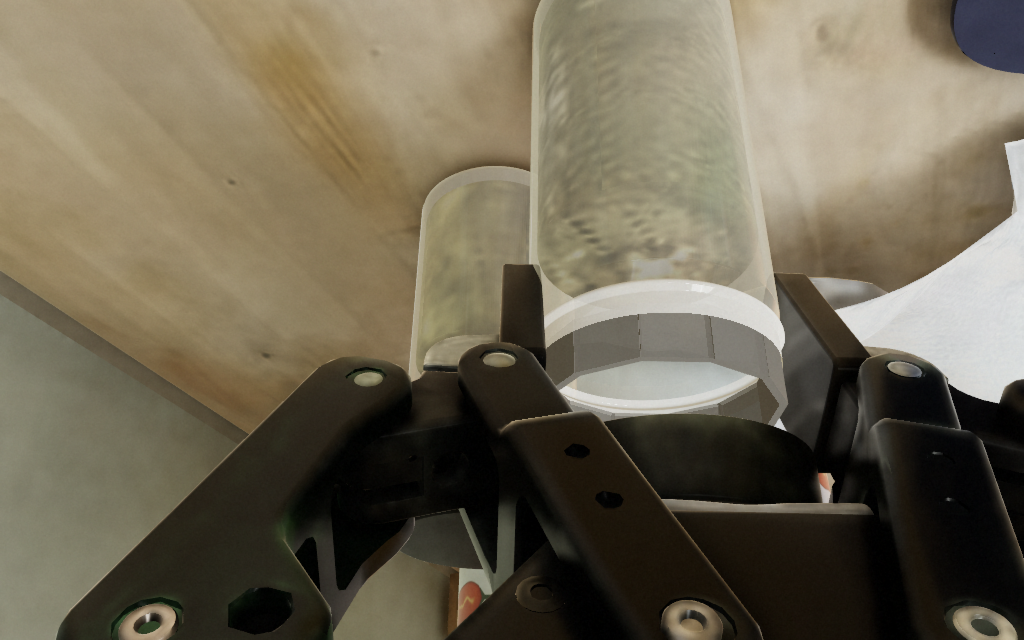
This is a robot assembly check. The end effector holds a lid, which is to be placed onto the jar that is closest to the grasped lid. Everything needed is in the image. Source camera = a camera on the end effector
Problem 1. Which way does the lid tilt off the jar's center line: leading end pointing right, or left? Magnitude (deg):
1° right

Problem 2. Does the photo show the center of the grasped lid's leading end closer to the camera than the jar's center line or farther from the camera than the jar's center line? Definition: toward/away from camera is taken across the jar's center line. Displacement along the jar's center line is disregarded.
farther

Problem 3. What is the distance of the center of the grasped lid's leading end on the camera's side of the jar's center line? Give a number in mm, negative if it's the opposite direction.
-1.8
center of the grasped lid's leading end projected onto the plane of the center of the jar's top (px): (659, 421)
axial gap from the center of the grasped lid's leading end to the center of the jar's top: 10.0 mm
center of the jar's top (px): (657, 417)

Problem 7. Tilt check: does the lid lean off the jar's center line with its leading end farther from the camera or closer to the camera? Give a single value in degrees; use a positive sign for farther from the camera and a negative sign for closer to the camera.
0

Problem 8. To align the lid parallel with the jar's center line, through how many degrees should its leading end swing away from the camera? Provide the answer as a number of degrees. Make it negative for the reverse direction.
0
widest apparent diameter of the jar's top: 250 px
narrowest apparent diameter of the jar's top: 105 px
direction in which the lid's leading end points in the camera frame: [0.02, -0.86, 0.51]
